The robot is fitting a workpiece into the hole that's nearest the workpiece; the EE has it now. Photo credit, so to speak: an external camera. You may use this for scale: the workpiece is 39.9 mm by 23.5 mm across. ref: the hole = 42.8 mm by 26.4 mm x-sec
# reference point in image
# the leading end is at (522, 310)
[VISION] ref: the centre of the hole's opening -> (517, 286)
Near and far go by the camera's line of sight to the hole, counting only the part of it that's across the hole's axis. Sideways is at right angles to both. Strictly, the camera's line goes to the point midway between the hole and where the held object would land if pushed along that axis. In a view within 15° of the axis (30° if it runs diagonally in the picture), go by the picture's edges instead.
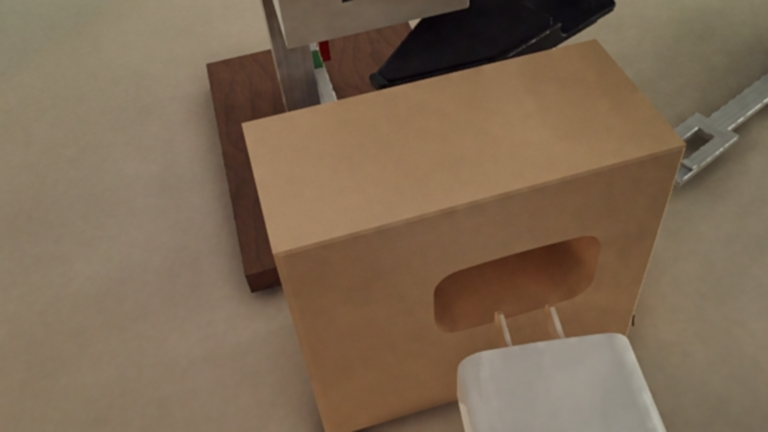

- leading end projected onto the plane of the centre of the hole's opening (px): (518, 302)
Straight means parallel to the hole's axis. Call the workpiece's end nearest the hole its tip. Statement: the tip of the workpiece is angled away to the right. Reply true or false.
true
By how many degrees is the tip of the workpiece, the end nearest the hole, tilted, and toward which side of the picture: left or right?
8° to the right
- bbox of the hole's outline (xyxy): [432, 228, 605, 339]
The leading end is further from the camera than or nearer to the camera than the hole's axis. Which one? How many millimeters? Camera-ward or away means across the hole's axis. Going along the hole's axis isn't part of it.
further, 7 mm
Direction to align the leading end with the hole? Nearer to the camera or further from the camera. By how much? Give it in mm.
nearer, 7 mm
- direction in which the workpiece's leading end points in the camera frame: [-0.13, -0.73, 0.67]
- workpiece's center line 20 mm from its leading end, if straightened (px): (557, 378)
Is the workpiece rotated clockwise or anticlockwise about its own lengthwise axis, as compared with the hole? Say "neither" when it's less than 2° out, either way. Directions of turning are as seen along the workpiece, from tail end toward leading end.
neither
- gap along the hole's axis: 3 mm
